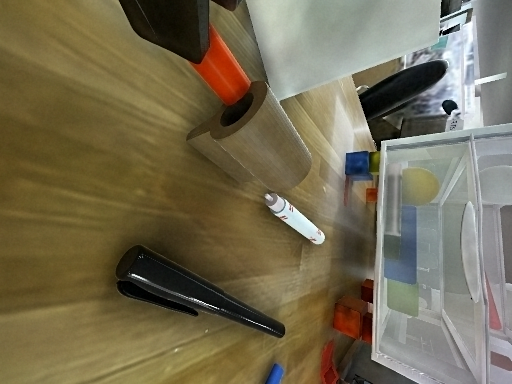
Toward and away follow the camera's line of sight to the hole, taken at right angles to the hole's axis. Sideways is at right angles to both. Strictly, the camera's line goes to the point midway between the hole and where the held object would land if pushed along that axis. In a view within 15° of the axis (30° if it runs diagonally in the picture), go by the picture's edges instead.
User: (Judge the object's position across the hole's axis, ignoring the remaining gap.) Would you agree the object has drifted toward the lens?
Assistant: No
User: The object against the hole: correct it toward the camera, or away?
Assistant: toward the camera
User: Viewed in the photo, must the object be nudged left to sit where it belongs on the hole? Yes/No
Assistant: Yes
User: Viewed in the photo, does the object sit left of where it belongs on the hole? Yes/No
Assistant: No
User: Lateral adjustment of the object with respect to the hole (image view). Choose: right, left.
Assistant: Left
